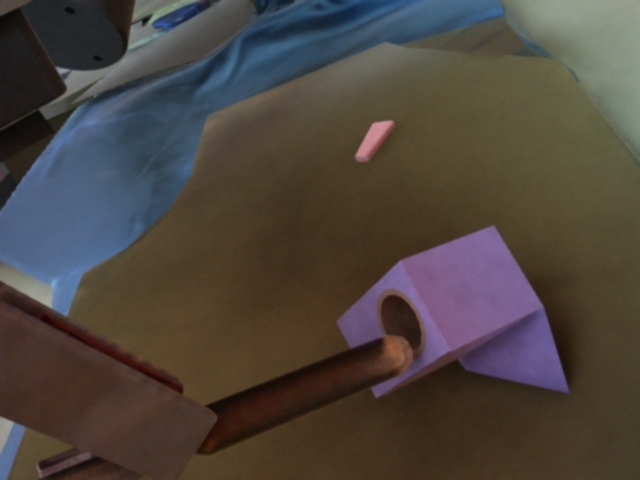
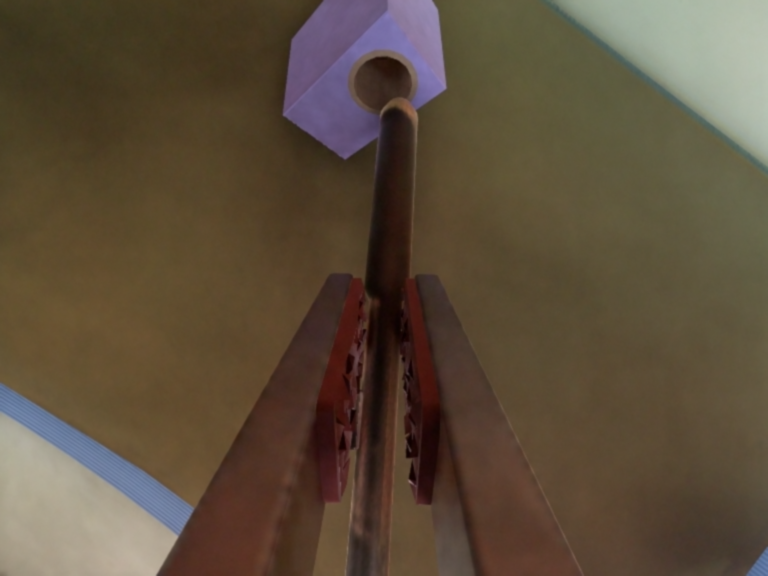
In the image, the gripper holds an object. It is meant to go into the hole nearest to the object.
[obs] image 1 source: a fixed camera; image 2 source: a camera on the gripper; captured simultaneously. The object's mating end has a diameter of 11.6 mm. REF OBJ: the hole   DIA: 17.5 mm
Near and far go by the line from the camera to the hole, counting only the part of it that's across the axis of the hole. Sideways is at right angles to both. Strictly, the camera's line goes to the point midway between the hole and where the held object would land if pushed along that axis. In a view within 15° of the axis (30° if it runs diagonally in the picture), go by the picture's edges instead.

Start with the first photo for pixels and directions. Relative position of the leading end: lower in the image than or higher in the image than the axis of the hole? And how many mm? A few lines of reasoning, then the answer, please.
Leading end at (404, 350), hole at (400, 324)
Gap along the axis ≈ 3.3 mm
Pushed straight in, it lands at (413, 345)
Its miss has a component of 25.4 px toward the bottom of the picture
Scale that way ≈ 3.63 px/mm
Offset = 25.4 / 3.63 = 7.0 mm
=> Lower, 7.0 mm
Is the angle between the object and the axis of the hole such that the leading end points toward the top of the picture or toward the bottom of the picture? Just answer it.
Down
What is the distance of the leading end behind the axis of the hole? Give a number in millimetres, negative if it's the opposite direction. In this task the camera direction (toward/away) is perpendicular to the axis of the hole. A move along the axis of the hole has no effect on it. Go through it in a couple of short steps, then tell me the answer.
The first photo: leading end at (404, 350), hole at (400, 324)
The second photo: leading end at (399, 108), hole at (383, 85)
Let g be the gap along the axis, d the offset away from the first photo's camera, and s the offset downward in the first photo
s ≈ 7.0 mm
In the first photo it looks 1.8 mm out along the axis: 0.83 g + 0.56 d - 0.01 s = 1.8
In the second photo it looks 5.0 mm across the axis (right is positive): -0.84 d + 0.54 s = 5.0
Solving: g = 3.2 mm, d = -1.5 mm
=> -1.5
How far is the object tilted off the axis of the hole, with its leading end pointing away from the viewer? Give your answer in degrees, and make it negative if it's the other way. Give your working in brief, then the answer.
Leading end at (404, 350)
50 mm back along its center line: (239, 417)
If it were straight, that would be at (247, 422)
The difference has a component of 5.4 px away from the viewer
At about 1.43 px/mm, that's 5.4 / 1.43 = 3.8 mm
Its rear end leans asin(3.8 / 50) = 4° that way, so its leading end points toward the viewer
=> -4
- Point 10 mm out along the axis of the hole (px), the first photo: (372, 336)
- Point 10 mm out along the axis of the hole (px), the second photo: (383, 110)
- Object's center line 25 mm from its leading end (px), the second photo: (394, 174)
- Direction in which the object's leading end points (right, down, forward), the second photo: [0.07, -0.94, 0.32]
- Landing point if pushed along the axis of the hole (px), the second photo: (399, 100)
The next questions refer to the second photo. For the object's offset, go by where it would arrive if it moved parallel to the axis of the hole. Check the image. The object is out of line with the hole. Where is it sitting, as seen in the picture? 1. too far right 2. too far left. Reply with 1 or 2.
1
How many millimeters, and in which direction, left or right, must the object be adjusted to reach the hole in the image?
4.8 mm, left
